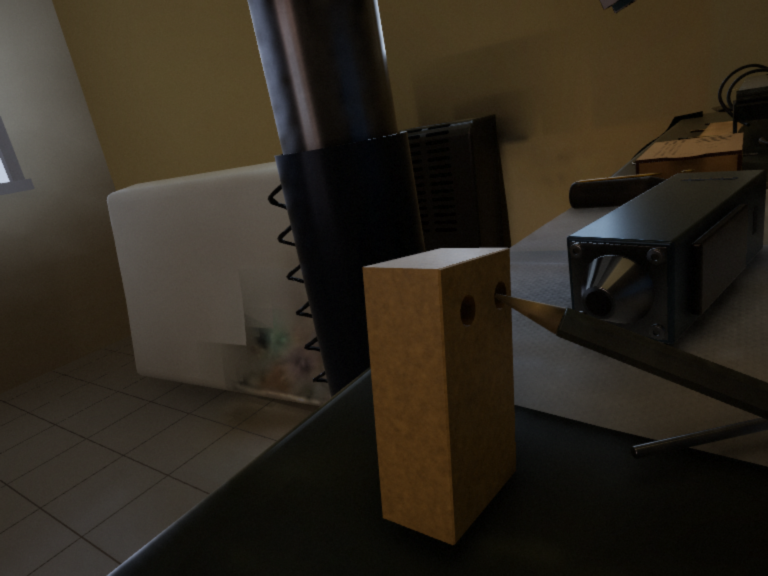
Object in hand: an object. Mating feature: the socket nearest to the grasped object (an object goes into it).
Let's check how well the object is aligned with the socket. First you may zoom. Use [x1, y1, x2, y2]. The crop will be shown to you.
[380, 170, 610, 400]
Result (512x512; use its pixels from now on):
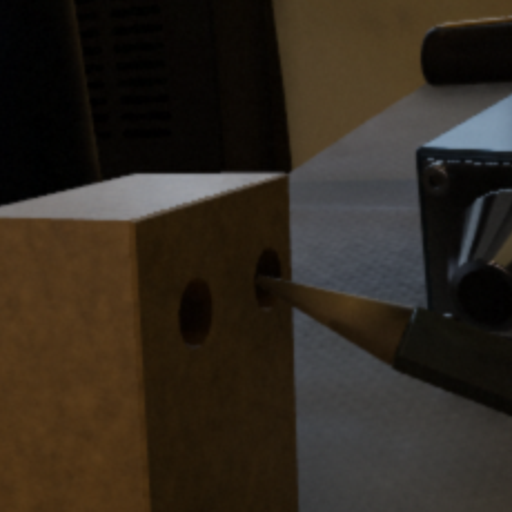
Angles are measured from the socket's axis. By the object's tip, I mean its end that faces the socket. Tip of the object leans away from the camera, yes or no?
No
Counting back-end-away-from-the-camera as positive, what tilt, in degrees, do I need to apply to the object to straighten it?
-17 degrees
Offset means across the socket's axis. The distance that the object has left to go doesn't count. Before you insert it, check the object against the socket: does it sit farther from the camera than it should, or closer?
Farther
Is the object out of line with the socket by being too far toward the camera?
No
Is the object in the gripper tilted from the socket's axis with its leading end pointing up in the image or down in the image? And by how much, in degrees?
18° up
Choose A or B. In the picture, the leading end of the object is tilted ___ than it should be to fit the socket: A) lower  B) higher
B
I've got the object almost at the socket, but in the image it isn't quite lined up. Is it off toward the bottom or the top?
top
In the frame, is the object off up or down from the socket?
up
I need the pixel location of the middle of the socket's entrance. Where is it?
x=196, y=313
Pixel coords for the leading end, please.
x=257, y=279
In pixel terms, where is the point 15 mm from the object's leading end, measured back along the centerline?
x=392, y=331
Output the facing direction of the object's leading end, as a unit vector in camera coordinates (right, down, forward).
[-0.88, -0.36, 0.32]
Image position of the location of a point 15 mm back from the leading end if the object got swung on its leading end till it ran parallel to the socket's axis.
x=395, y=287
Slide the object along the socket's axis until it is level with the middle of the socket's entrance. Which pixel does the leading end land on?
x=219, y=277
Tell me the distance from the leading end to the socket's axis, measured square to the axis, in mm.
6.5
